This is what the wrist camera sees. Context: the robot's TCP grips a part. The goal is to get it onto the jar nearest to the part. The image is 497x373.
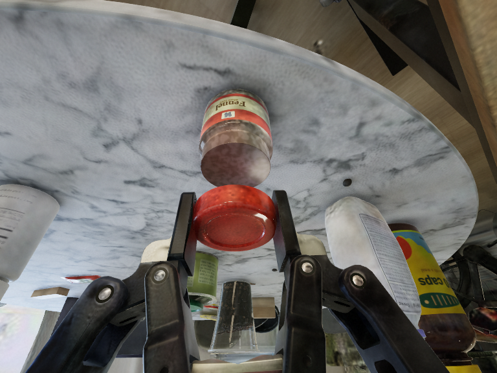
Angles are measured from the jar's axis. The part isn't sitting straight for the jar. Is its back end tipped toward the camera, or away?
Toward
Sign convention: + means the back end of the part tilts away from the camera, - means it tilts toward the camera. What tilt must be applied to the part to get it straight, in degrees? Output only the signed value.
+5
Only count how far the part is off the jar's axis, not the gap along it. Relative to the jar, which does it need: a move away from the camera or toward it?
toward
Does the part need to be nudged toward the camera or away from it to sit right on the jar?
Toward it
